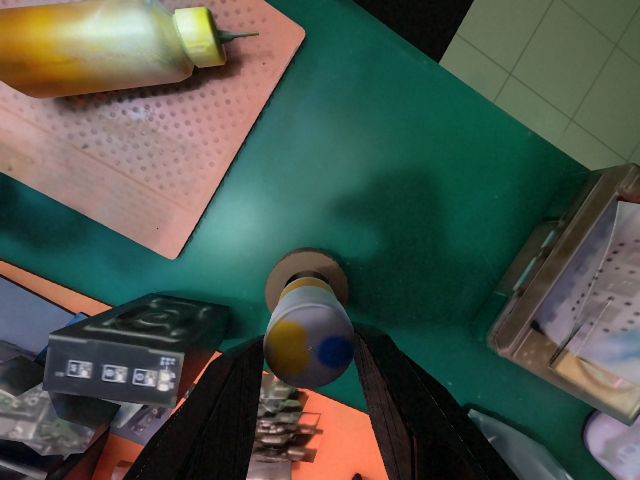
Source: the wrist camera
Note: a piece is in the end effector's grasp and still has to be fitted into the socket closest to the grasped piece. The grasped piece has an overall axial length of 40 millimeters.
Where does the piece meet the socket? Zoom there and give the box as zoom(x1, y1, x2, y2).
zoom(230, 240, 380, 390)
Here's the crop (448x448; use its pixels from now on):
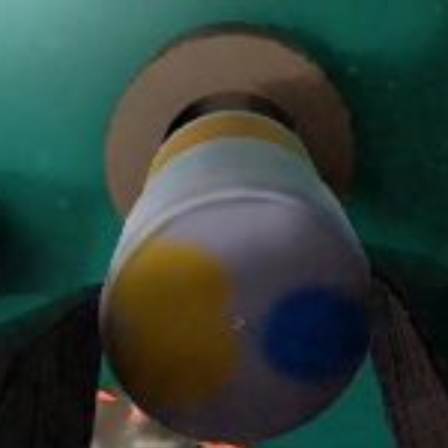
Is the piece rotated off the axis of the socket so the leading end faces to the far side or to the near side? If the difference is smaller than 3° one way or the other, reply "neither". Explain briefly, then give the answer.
If it were straight, the piece would be seen about 24° from end-on
It's seen about 23° from end-on
Its tail end leans 24 - 23 = 1° to the near side, so its leading end points to the far side
Final answer: neither
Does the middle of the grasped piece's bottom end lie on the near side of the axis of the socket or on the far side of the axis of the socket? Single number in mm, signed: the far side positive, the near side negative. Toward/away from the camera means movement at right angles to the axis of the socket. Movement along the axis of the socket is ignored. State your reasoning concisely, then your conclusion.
Leading end at (231, 189), socket at (231, 158)
Gap along the axis ≈ 25.0 mm
Pushed straight in, it lands at (231, 143)
Its miss has a component of 15.4 px to the near side
Scale that way ≈ 4.2 px/mm
Offset = 15.4 / 4.2 = 3.7 mm
Final answer: -3.7
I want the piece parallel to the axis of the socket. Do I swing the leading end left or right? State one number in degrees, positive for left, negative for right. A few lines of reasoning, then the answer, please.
Leading end at (231, 189)
30 mm back along its center line: (233, 280)
If it were straight, that would be at (233, 284)
The difference has a component of 0.2 px left
At about 7.5 px/mm, that's 0.2 / 7.5 = 0.0 mm
Its tail end leans asin(0.0 / 30) = 0° that way
Final answer: 0
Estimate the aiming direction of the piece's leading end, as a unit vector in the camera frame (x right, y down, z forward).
[-0.07, -0.07, 0.99]
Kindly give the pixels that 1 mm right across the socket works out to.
4.3
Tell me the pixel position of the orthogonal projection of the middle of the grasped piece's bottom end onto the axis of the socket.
(232, 208)
